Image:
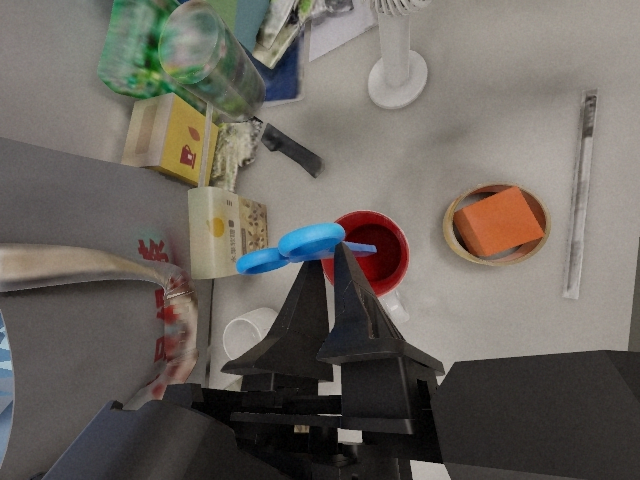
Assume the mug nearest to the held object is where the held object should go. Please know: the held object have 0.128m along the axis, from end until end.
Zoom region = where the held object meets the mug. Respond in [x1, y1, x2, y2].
[270, 130, 480, 340]
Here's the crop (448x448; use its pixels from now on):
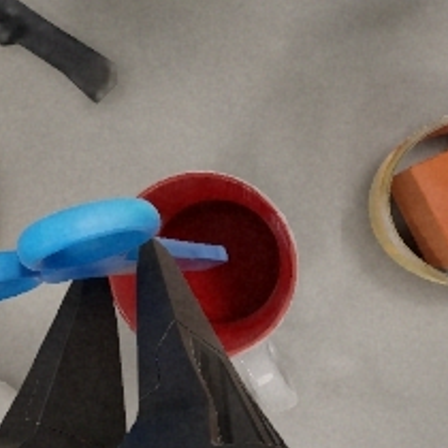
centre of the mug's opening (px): [196, 266]
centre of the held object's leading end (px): [216, 258]
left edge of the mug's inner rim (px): [110, 265]
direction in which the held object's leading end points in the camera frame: [0.57, 0.05, 0.82]

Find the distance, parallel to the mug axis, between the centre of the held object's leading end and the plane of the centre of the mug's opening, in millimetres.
Can't tell exactly from nearly end-on: roughly 0 to 5 mm. A look from the side would settle it.
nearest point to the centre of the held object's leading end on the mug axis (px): [196, 266]
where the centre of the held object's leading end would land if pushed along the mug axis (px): [216, 258]
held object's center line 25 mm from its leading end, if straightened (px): [210, 259]

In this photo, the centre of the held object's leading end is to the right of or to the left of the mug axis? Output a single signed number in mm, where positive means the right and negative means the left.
8.5

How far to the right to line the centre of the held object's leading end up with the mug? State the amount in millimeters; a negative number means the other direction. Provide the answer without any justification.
-8.5
